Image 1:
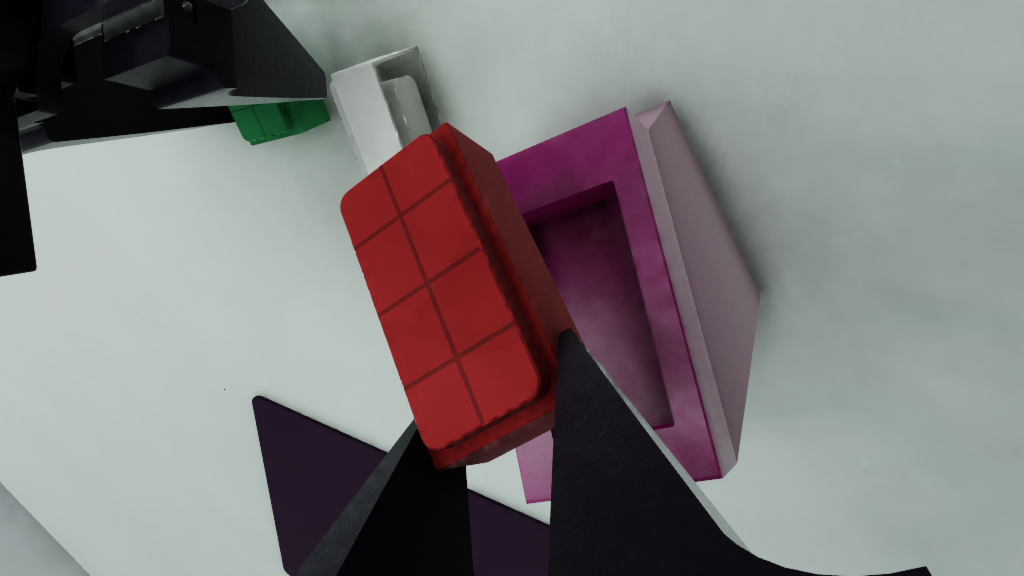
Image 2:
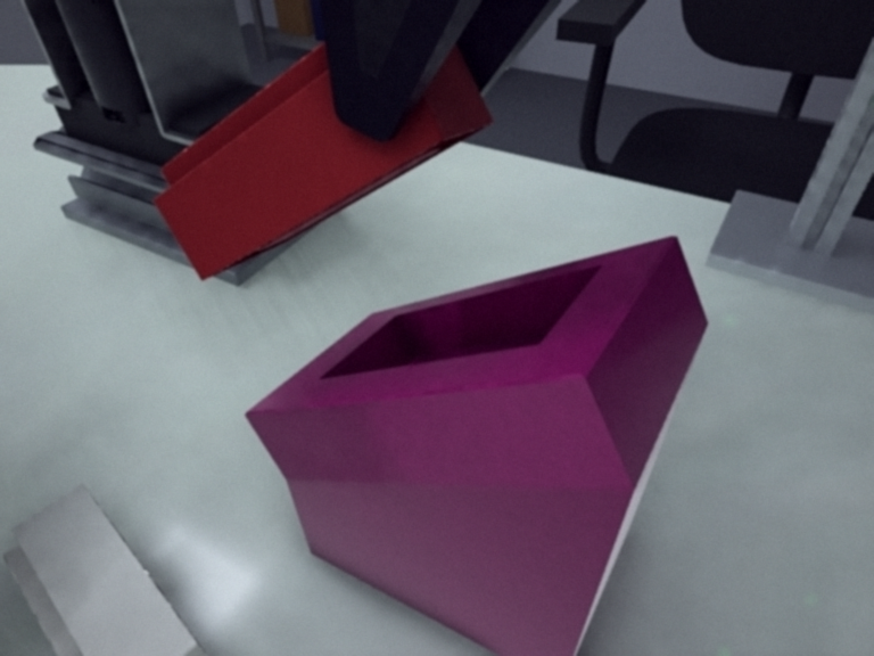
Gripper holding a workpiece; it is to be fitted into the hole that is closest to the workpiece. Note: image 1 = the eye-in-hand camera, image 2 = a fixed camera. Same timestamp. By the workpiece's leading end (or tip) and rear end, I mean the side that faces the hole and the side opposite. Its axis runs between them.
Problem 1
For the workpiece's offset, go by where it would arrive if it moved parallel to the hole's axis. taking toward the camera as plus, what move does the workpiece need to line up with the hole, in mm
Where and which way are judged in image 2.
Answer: -3.0 mm
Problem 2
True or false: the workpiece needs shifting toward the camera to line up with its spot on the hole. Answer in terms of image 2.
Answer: False
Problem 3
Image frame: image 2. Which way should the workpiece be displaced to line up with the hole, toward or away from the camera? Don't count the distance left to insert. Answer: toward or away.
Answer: away
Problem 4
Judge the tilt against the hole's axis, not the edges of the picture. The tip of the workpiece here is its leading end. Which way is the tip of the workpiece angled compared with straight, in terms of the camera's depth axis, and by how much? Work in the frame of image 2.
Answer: Toward the camera, 5°
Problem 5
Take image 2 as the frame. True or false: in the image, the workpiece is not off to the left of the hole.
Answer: False
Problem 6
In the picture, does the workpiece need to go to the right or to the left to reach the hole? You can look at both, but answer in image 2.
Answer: It needs to go to the right.
